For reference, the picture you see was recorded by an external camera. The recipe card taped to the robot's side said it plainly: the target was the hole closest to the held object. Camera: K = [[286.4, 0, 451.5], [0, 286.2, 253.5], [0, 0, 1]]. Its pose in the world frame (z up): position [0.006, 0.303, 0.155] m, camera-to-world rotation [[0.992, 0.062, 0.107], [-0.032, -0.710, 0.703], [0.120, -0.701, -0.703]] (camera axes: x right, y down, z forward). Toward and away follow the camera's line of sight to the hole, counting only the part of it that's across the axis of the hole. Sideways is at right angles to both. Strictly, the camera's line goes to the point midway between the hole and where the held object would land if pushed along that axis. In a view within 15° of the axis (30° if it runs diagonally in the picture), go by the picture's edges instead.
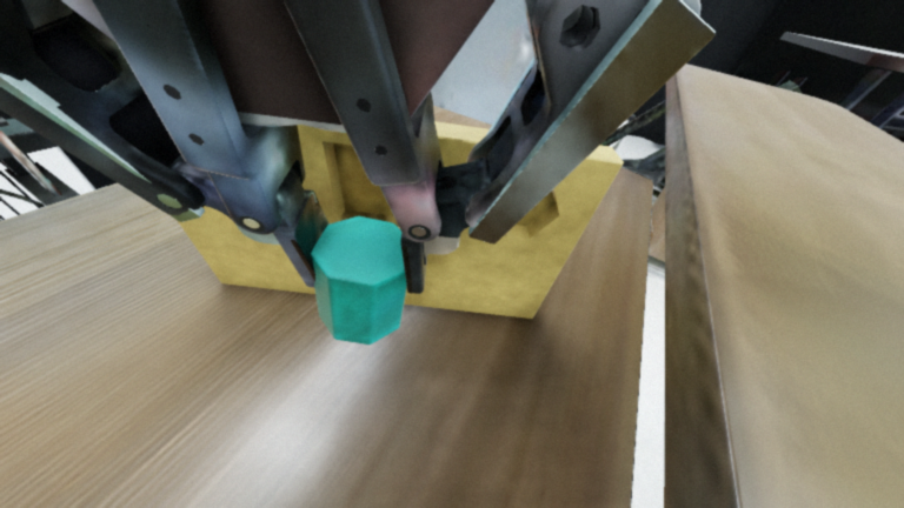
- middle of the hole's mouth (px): (372,191)
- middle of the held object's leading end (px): (374,252)
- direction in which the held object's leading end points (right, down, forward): [0.05, -0.67, 0.74]
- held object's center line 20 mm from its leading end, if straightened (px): (363,284)
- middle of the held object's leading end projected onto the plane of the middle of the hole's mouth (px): (383,226)
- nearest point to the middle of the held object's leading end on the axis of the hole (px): (360,216)
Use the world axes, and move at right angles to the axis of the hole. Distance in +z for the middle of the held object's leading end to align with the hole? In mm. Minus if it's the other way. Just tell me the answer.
21.3
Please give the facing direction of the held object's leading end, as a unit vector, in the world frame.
[0.09, 1.00, -0.05]
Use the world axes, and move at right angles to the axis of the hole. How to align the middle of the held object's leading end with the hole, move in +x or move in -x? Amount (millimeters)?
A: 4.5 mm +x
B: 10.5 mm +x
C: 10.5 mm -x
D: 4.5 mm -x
D
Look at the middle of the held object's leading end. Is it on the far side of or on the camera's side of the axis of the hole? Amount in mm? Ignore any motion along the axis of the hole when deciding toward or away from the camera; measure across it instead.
far side, 18.5 mm
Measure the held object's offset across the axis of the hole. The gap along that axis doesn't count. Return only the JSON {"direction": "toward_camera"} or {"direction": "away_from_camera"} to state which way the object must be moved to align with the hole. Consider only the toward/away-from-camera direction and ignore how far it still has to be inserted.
{"direction": "toward_camera"}
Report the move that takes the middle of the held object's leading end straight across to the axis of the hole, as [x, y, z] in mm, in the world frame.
[-4.5, 0.4, 21.3]
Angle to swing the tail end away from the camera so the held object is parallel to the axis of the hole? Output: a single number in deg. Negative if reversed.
2.6
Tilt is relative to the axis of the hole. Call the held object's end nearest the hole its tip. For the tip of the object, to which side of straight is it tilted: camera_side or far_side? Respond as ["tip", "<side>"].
["tip", "far_side"]
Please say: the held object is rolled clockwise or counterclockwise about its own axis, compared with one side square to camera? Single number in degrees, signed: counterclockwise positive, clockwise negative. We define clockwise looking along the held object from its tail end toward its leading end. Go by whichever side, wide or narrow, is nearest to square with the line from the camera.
12.3
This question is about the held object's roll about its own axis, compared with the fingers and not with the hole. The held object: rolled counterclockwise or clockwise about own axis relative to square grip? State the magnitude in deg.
clockwise, 8.4°
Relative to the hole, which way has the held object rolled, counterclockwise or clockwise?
clockwise
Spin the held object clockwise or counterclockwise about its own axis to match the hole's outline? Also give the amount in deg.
counterclockwise, 5.4°
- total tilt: 2.8°
